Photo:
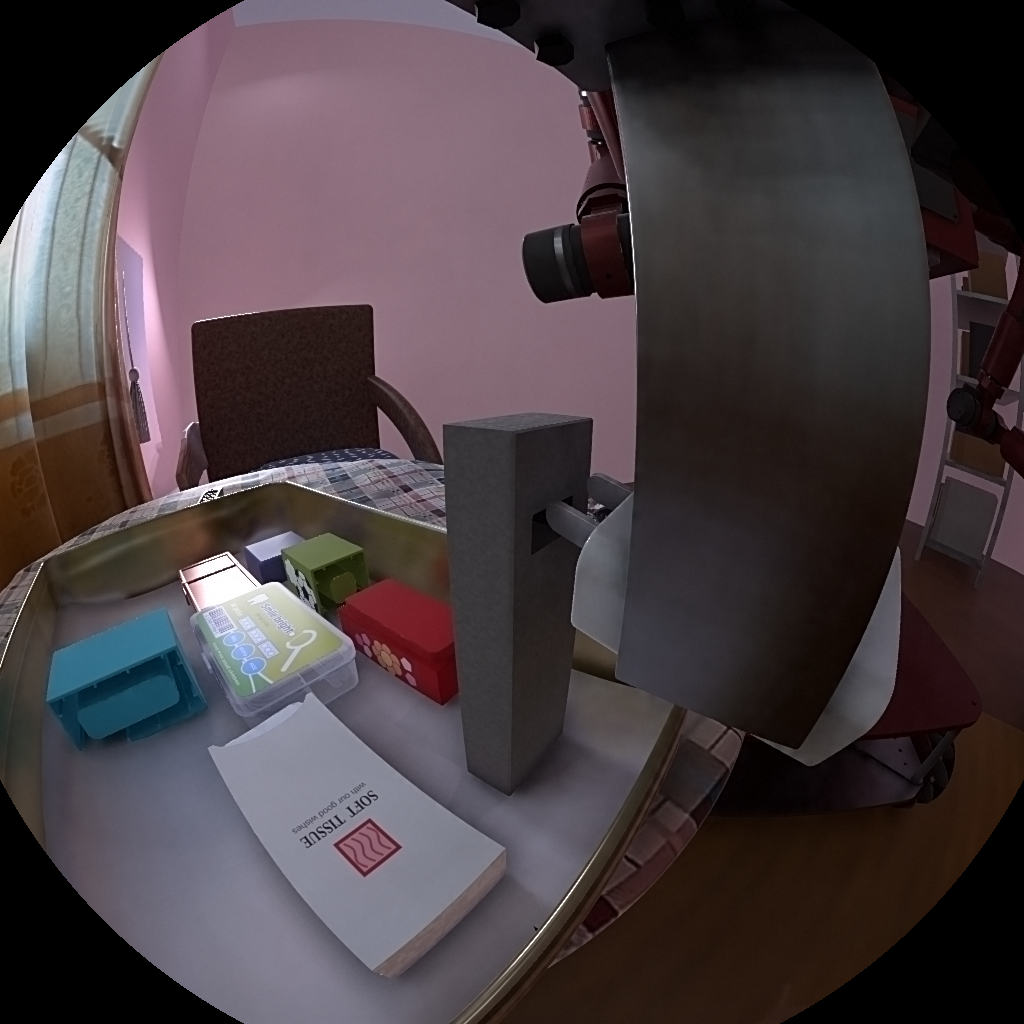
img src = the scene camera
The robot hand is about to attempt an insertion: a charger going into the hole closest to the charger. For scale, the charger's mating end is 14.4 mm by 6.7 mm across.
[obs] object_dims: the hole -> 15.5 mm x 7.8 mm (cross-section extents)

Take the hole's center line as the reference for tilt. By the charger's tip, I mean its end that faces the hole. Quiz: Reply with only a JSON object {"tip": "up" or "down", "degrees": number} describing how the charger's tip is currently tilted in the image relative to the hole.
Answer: {"tip": "up", "degrees": 12}

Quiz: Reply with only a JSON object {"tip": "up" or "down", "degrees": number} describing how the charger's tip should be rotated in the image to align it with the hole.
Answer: {"tip": "down", "degrees": 12}

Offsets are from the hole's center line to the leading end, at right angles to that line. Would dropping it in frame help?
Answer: Yes

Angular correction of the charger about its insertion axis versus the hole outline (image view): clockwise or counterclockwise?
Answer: clockwise

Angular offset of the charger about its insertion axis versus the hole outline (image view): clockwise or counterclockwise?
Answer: counterclockwise
